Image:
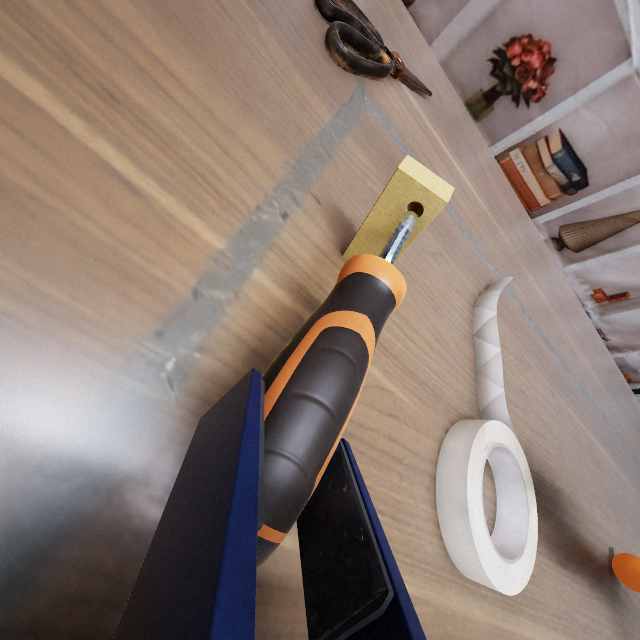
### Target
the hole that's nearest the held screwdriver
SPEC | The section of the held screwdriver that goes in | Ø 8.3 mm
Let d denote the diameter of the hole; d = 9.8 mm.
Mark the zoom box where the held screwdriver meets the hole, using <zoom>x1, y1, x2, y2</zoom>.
<zoom>350, 170, 450, 270</zoom>
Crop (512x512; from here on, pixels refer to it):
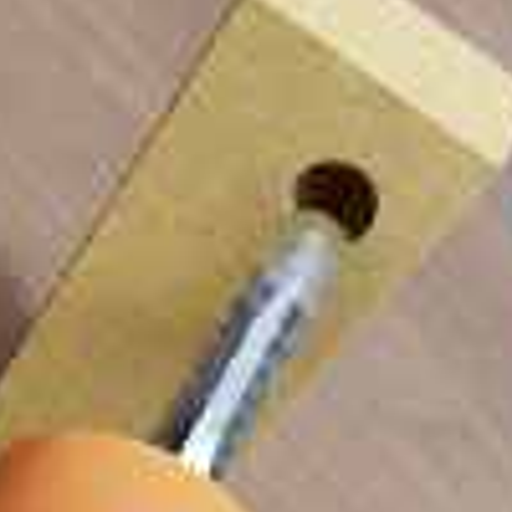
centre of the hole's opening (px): [331, 204]
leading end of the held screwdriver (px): [310, 242]
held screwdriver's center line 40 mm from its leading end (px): [165, 490]
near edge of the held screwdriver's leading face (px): [327, 213]
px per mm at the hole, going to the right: 9.2
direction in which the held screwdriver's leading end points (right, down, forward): [0.49, -0.75, 0.44]
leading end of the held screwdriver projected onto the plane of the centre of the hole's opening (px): [323, 220]
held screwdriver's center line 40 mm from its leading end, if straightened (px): [190, 449]
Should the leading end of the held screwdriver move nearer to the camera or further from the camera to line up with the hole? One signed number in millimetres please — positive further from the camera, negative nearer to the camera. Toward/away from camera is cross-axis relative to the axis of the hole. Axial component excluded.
-2
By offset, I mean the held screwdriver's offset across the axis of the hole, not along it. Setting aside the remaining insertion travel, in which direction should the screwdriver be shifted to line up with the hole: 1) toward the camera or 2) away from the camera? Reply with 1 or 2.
1
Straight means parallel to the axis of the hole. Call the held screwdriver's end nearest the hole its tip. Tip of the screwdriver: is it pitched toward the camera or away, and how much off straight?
Toward, 9°
